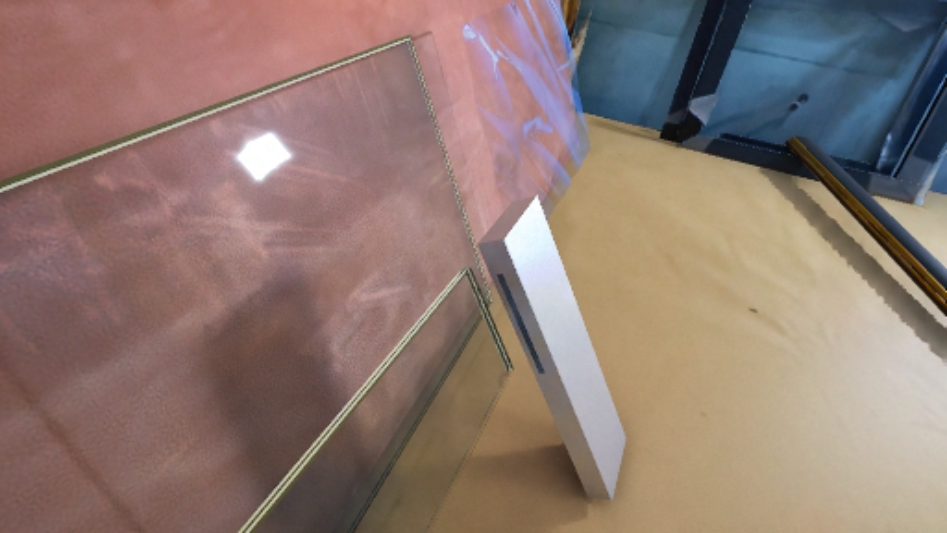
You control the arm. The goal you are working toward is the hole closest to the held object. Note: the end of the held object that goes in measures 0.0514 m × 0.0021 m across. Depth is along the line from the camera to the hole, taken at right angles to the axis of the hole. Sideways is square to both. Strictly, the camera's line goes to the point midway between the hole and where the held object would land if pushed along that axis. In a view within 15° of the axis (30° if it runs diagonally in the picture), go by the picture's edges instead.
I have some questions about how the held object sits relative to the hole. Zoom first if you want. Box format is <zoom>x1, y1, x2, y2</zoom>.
<zoom>210, 43, 700, 533</zoom>
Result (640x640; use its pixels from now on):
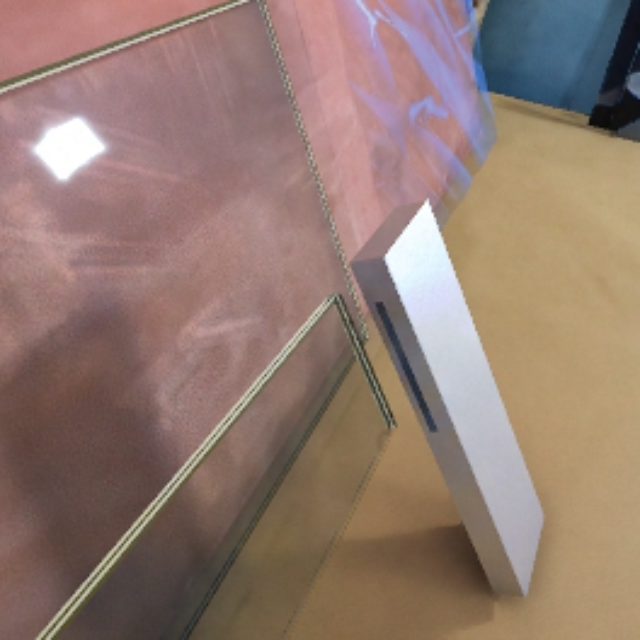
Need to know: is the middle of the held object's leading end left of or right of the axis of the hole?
Left
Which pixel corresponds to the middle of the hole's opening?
x=407, y=370
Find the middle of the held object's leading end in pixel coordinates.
x=367, y=360
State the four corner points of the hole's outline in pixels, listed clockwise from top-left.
x=374, y=302, x=382, y=301, x=438, y=431, x=430, y=431
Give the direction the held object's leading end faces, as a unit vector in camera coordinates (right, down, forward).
[0.41, -0.51, 0.75]
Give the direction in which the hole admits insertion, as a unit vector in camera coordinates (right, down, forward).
[0.41, -0.53, 0.74]
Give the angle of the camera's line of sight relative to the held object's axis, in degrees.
45
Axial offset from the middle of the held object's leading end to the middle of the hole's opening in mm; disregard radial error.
8.2 mm
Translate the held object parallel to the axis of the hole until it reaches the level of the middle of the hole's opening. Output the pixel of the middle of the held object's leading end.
x=377, y=345
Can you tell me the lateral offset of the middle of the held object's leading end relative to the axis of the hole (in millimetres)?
12.6
